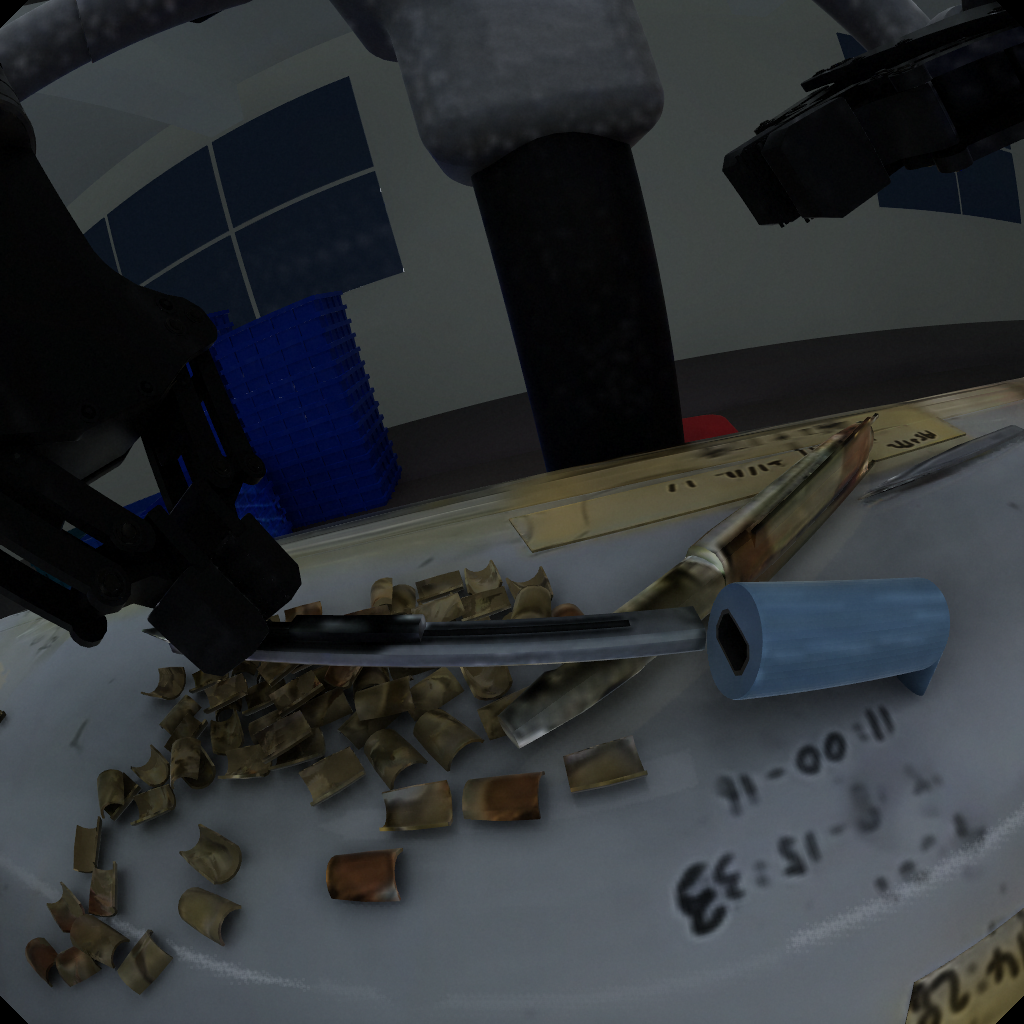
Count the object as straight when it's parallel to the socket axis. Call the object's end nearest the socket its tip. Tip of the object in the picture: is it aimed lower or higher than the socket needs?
higher
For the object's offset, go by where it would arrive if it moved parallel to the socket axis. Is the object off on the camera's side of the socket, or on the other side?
the other side
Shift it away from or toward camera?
Toward
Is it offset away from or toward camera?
Away
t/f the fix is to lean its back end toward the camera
true
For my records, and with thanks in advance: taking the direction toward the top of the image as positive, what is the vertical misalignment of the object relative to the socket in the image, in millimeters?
+3 mm
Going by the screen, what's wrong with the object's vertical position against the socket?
It's high
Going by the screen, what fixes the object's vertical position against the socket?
Bring it lower
